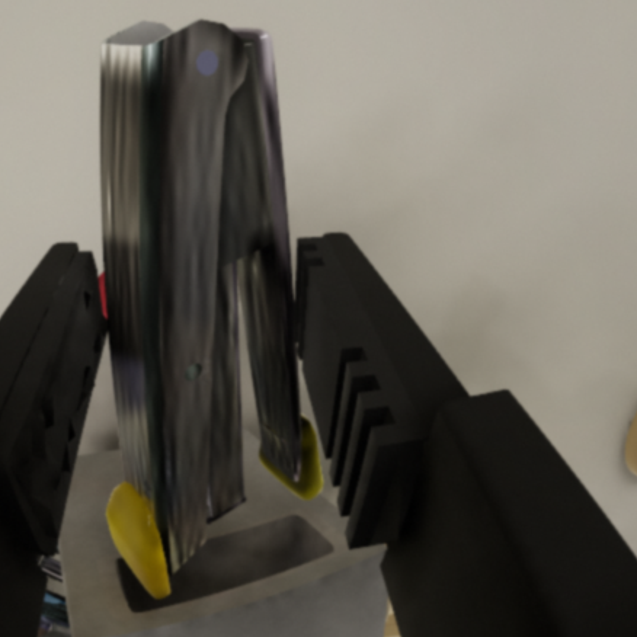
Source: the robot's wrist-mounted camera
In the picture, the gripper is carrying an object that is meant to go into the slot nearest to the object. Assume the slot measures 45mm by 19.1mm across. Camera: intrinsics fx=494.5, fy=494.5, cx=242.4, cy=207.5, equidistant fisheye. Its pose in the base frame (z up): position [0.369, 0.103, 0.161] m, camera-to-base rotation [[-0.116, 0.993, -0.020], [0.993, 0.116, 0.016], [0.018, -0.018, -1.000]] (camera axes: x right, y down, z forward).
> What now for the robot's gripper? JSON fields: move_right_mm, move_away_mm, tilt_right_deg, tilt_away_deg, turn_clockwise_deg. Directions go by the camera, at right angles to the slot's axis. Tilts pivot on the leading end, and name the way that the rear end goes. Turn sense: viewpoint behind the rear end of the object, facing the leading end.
{"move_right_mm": -0.2, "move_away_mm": -2.5, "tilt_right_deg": 0, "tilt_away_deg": 24, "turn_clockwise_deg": 14}
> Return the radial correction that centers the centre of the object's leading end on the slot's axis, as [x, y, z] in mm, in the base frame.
[0.0, 0.0, 2.5]
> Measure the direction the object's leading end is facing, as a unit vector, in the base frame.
[0.90, 0.13, -0.41]
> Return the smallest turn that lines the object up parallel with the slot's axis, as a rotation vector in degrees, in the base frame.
[4, -24, 2]
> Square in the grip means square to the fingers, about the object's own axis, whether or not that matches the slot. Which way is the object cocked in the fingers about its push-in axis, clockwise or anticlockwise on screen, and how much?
anticlockwise, 33°
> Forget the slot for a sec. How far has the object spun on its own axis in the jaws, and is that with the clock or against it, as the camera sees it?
33 degrees against the clock
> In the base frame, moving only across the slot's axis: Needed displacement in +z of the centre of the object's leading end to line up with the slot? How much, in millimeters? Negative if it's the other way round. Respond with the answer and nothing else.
2.5
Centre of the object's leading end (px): [221, 519]
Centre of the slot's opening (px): [225, 561]
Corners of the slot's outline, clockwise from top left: [112, 559], [298, 512], [340, 552], [129, 614]
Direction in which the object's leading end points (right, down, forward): [0.02, 0.92, 0.39]
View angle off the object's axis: 31°
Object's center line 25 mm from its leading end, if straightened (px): [210, 414]
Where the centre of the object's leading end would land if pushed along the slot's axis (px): [225, 554]
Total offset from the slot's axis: 2.5 mm
